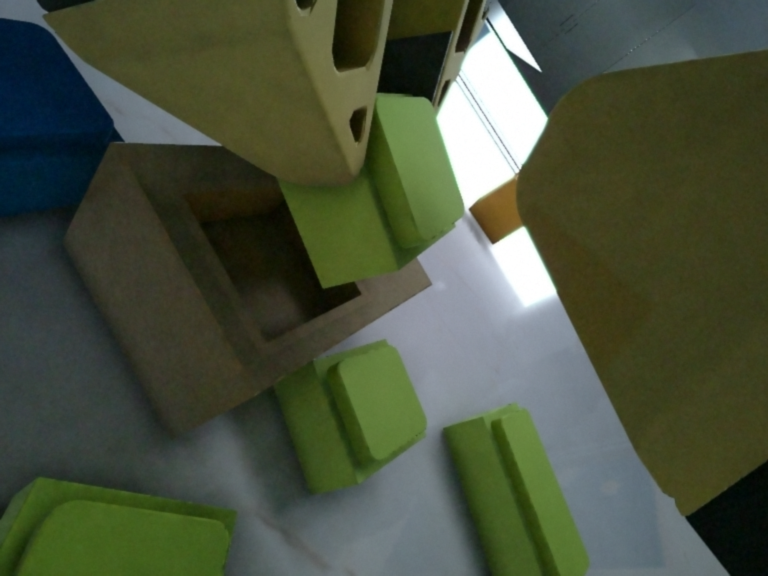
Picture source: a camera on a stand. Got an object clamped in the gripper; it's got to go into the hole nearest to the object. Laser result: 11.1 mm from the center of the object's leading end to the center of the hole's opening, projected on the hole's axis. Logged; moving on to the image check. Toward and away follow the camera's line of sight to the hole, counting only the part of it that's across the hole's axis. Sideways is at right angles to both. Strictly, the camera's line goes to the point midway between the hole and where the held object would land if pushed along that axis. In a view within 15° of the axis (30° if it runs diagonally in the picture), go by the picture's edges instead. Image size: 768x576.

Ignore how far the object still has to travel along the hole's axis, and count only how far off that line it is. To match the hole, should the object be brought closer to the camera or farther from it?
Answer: Closer
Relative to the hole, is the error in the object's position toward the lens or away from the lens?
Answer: Away from the lens
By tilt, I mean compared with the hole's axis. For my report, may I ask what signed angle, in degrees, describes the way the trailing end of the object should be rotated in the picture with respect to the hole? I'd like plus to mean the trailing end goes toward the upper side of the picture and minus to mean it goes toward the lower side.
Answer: +15.2°
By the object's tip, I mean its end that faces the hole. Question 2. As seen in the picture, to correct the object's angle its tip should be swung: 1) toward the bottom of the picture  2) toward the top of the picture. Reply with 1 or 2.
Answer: 1
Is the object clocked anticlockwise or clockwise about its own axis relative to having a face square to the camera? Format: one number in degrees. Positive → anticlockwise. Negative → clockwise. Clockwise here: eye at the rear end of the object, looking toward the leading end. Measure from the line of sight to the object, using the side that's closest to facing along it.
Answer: -1.4
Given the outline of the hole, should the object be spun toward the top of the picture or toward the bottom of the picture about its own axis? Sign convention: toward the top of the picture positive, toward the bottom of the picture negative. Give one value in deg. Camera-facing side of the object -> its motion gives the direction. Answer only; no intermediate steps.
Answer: 6.7
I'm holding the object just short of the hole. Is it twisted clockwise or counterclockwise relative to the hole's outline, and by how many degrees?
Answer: Counterclockwise, 6.7 degrees.
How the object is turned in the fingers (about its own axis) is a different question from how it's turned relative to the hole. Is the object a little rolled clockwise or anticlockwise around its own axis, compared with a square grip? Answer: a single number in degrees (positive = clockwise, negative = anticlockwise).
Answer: 8.2
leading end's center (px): (336, 200)
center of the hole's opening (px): (284, 251)
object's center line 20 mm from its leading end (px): (410, 170)
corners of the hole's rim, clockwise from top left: (182, 194), (298, 184), (362, 294), (266, 342)
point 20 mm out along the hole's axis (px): (342, 201)
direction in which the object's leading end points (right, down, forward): [-0.81, 0.17, 0.56]
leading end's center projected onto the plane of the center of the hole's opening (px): (308, 225)
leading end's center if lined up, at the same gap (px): (315, 225)
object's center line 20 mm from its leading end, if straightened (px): (399, 145)
